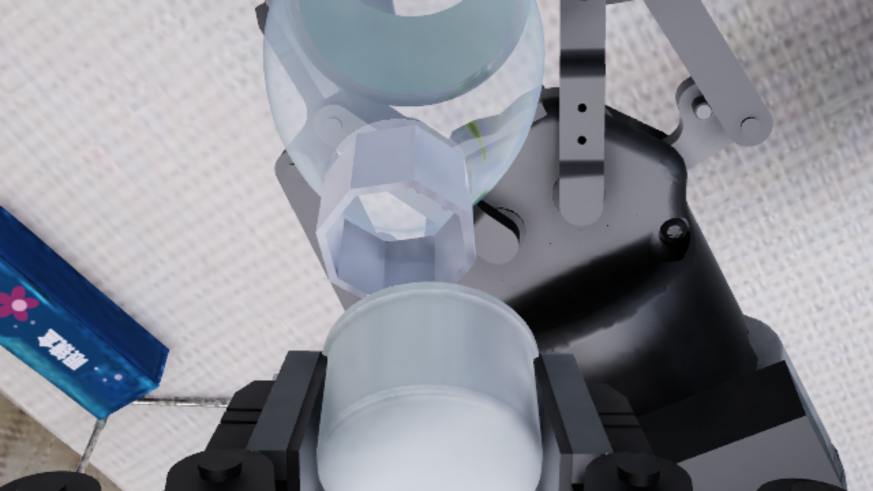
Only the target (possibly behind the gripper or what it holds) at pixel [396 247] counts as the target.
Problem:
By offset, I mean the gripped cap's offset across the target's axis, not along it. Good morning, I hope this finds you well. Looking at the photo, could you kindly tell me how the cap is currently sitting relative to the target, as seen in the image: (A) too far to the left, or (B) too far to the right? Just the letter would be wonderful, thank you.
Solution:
B
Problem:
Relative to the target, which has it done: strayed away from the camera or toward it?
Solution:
away
